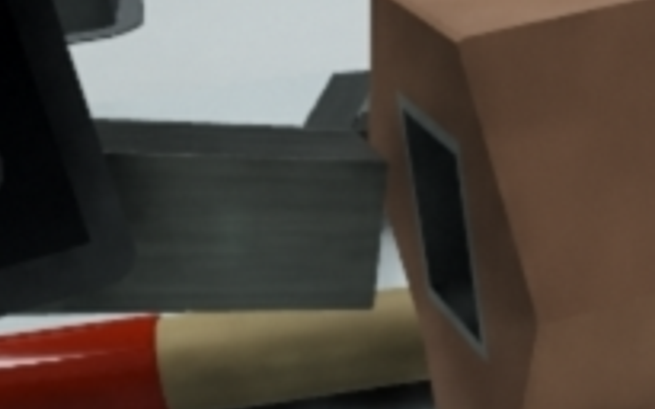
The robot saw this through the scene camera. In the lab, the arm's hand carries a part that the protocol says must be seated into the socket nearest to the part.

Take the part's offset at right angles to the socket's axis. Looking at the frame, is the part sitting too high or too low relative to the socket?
Too high
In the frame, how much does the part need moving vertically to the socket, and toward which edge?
3 mm, toward the bottom edge
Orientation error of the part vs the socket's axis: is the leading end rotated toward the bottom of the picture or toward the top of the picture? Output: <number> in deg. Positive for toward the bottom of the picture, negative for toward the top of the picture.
+13.9
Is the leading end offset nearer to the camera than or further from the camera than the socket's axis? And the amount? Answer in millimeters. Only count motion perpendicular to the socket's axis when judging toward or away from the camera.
further, 8 mm
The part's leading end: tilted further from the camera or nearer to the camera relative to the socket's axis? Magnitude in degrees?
further, 6.3°
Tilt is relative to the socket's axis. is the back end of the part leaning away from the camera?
no
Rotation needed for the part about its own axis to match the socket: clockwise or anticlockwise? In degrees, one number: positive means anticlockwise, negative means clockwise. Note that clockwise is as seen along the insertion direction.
-0.2
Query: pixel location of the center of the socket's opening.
(441, 226)
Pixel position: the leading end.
(366, 218)
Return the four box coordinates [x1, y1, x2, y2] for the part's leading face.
[344, 128, 390, 309]
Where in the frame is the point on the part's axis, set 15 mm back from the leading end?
(213, 216)
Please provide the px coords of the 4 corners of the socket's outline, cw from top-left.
(402, 108), (455, 155), (481, 345), (430, 286)
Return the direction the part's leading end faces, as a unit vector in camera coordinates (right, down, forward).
[0.90, -0.06, 0.43]
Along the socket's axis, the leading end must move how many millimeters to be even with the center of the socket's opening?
5 mm
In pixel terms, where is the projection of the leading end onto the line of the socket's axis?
(391, 239)
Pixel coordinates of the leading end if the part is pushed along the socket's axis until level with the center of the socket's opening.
(414, 206)
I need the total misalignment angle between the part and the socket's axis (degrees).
15.3°
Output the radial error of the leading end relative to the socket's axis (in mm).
9 mm
